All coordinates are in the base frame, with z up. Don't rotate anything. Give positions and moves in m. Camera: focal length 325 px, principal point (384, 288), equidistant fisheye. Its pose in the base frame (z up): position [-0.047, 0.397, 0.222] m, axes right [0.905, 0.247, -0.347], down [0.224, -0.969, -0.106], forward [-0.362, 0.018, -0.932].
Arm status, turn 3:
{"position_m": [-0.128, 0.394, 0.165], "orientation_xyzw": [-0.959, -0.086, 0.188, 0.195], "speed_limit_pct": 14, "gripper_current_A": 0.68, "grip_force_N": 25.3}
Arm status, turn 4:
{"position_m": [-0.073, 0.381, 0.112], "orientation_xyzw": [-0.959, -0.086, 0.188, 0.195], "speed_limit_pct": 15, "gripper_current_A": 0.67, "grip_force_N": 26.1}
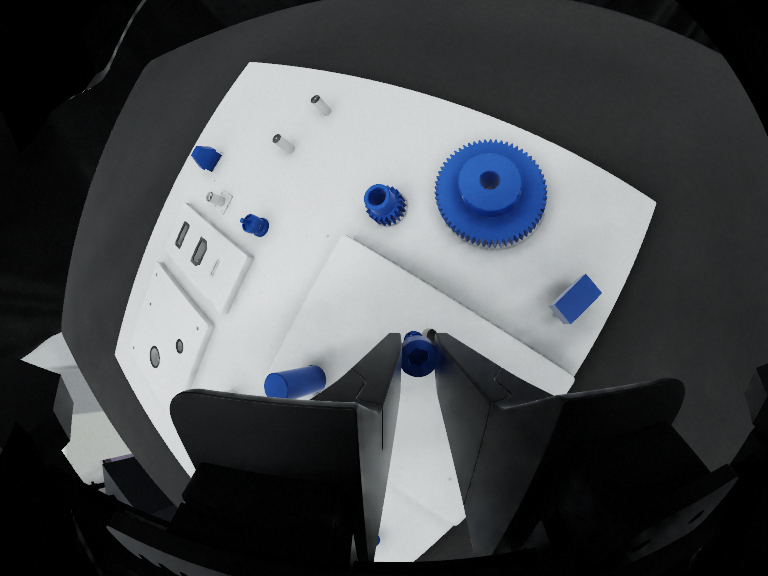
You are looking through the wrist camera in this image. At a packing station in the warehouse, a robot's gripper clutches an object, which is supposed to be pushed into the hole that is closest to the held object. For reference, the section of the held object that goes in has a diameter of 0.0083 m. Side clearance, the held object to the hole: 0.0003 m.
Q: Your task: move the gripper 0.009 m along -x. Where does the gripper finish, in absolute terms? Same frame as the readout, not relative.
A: [-0.082, 0.381, 0.112]
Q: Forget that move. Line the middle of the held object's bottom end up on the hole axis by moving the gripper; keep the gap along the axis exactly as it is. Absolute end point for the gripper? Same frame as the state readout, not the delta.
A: [-0.073, 0.381, 0.112]
